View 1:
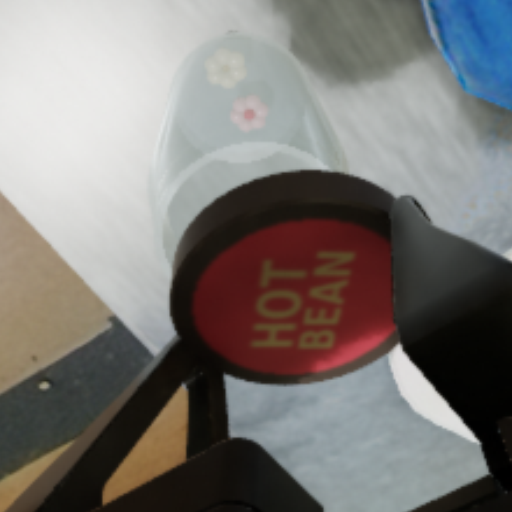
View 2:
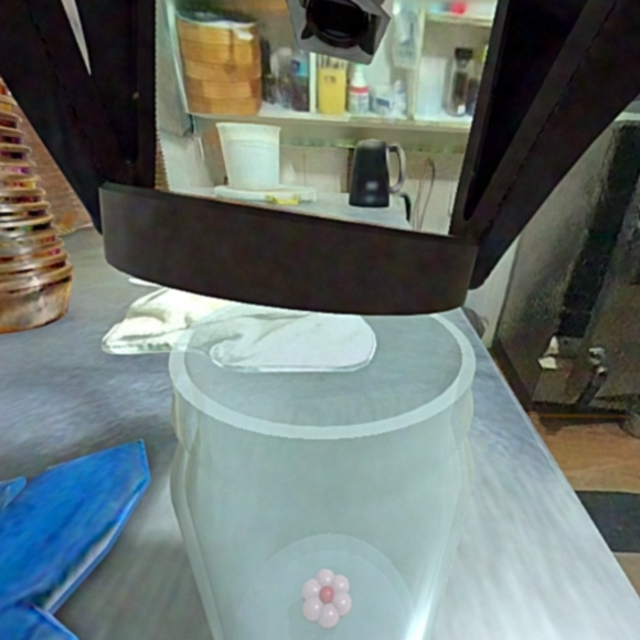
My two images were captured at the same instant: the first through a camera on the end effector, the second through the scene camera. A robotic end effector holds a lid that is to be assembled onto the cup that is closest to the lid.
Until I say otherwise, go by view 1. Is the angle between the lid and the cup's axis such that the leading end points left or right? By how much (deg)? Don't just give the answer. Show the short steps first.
Leading end at [298, 270]
10 mm back along its center line: [303, 298]
If it were straight, that would be at [303, 293]
The difference has a component of 1.2 px left
At about 3.7 px/mm, that's 1.2 / 3.7 = 0.3 mm
Its rear end leans asin(0.3 / 10) = 2° that way, so its leading end points right
Answer: right, 2°
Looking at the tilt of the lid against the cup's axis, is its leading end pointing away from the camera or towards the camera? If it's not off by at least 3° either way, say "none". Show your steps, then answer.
If it were straight, the lid would be seen about 37° from end-on
It's seen about 47° from end-on
Its rear end leans 47 - 37 = 10° away from the camera, so its leading end points towards the camera
Answer: towards
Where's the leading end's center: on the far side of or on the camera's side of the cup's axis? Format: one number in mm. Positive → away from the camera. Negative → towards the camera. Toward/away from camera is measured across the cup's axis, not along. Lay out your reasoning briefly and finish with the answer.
View 1: leading end at [298, 270], cup at [255, 233]
View 2: leading end at [301, 268], cup at [327, 337]
Let g be the gap along the axis, d the offset away from view 1's camera, and s the offset to the right in view 1
s ≈ 10.8 mm
In view 1 it looks 11.7 mm out along the axis: 0.55 g + 0.84 d - 0.05 s = 11.7
In view 2 it looks 15.3 mm out along the axis: 0.89 g + 0.4 d + 0.23 s = 15.3
Solving: g = 11.1 mm, d = 7.3 mm
Answer: 7.3
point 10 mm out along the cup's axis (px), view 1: [257, 253]
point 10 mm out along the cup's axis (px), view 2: [328, 291]
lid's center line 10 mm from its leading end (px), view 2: [306, 221]
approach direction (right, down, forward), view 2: [-0.04, 0.88, 0.46]
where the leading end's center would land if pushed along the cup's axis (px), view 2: [303, 314]
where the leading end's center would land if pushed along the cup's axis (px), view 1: [293, 247]
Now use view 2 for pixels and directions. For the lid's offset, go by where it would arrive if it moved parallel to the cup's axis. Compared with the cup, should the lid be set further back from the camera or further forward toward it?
Further forward
